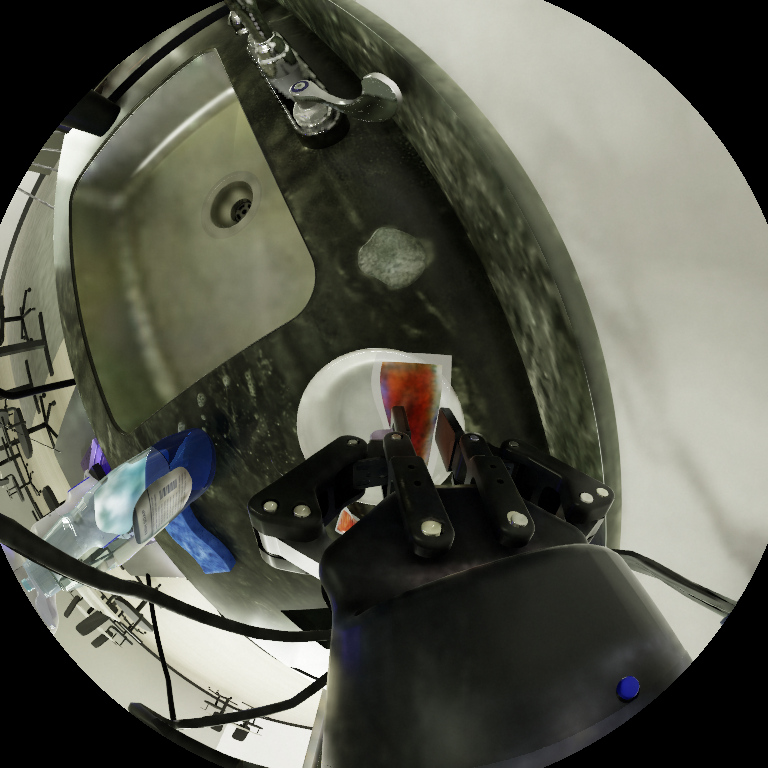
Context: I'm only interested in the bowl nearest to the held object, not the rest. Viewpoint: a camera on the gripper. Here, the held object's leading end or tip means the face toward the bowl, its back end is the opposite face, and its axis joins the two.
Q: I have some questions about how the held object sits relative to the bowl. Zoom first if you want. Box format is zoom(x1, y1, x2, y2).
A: zoom(220, 220, 540, 540)
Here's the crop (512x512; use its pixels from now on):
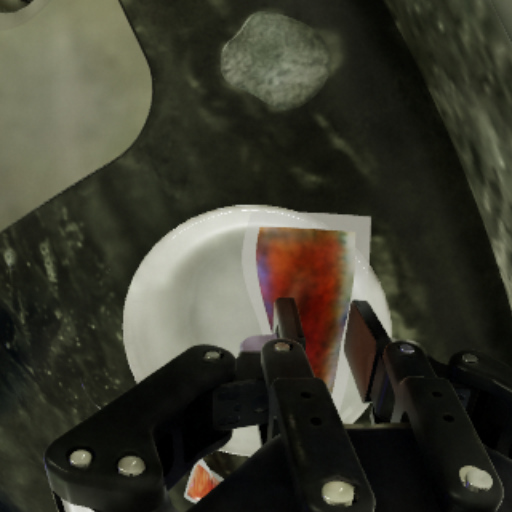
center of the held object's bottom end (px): [294, 331]
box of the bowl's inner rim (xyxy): [128, 211, 386, 453]
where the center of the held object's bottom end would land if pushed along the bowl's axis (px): [294, 319]
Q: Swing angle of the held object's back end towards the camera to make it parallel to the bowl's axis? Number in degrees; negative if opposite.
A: 2
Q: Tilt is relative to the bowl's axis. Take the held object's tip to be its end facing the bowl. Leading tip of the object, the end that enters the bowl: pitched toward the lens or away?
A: Toward the lens
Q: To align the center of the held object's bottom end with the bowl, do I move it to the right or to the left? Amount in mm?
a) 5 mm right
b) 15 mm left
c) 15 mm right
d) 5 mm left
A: b
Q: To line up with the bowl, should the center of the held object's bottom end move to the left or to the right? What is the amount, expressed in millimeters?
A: left, 15 mm
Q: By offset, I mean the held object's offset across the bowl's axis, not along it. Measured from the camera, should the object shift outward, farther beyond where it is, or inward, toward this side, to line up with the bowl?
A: Outward
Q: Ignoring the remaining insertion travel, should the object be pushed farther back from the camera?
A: Yes.
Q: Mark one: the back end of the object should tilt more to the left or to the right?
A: left
